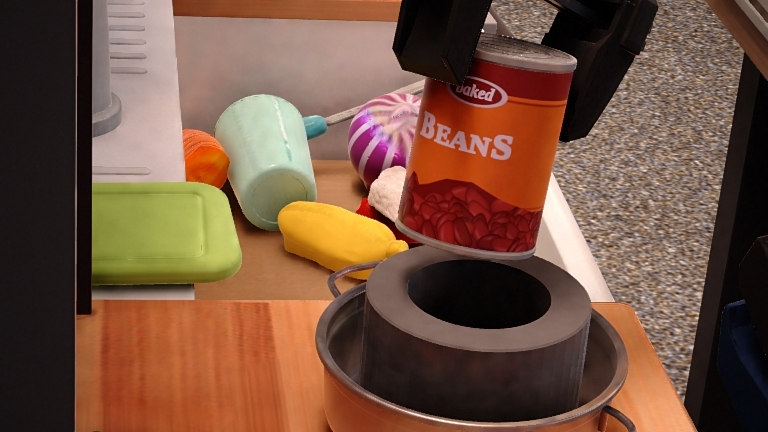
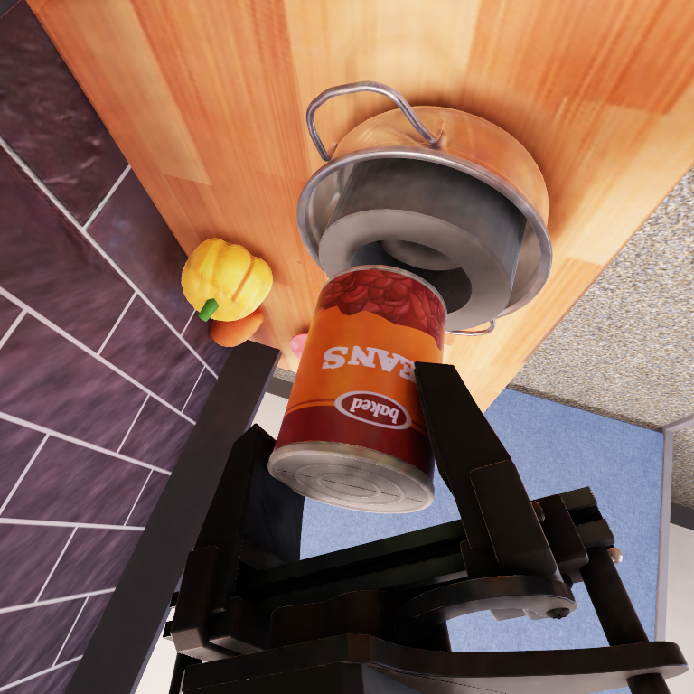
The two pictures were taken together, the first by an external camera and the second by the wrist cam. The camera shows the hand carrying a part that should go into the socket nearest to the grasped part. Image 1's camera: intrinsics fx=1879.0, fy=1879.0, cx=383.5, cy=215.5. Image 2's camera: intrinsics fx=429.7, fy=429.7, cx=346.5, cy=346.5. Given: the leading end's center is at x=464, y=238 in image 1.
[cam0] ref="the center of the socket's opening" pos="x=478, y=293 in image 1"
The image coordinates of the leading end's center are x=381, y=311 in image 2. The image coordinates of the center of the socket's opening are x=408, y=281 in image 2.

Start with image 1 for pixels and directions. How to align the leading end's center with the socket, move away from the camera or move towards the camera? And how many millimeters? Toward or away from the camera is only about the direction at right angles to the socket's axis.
2.8 mm towards
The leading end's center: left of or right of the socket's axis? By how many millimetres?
6.2 mm left
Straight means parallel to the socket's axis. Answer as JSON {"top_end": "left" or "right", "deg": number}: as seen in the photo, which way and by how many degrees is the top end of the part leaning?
{"top_end": "right", "deg": 6}
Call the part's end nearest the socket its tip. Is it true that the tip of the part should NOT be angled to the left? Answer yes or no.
yes
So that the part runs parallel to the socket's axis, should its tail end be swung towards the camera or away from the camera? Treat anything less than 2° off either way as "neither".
towards
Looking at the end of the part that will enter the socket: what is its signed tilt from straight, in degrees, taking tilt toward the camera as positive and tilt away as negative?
13°
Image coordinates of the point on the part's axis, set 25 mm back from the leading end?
x=481, y=161
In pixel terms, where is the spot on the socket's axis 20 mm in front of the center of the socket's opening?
x=485, y=236
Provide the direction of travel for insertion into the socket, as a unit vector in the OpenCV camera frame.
[-0.07, 0.90, 0.44]
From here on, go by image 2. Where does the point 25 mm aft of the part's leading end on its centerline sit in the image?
x=370, y=372
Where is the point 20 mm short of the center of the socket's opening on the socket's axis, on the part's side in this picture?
x=393, y=328
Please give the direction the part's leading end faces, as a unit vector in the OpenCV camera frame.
[0.19, -0.80, 0.56]
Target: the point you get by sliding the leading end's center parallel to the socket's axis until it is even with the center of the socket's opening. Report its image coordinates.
x=395, y=271
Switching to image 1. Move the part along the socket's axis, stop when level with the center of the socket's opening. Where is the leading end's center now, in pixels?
x=459, y=286
